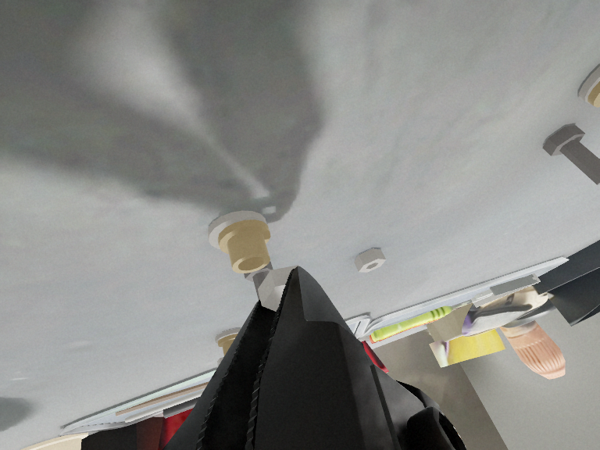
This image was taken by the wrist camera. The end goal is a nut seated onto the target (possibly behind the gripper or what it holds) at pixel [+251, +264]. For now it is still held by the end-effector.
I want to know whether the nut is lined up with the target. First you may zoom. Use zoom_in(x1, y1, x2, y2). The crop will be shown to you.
zoom_in(190, 210, 320, 340)
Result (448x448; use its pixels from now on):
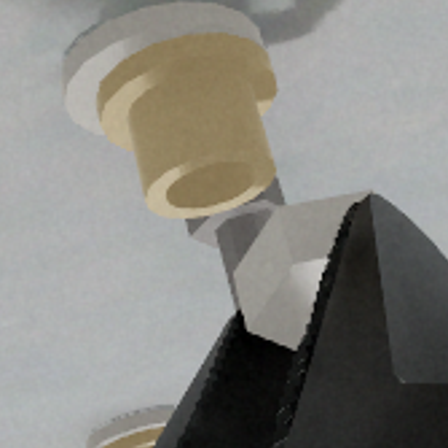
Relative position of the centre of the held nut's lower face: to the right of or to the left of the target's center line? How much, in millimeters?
Right, 6.4 mm
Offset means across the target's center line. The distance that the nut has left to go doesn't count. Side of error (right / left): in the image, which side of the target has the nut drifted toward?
Right
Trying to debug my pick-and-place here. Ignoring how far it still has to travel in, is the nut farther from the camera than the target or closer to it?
Closer
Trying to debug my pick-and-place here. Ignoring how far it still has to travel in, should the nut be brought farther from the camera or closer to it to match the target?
Farther
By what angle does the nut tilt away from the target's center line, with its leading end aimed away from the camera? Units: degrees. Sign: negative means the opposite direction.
19
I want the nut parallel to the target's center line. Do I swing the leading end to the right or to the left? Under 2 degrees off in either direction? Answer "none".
none
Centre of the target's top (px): (212, 186)
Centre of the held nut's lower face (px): (325, 255)
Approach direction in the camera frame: [-0.32, -0.81, 0.50]
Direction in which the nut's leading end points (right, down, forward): [-0.27, -0.59, 0.76]
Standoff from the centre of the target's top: 8.5 mm
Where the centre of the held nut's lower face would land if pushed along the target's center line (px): (292, 150)
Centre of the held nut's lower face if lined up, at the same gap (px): (240, 291)
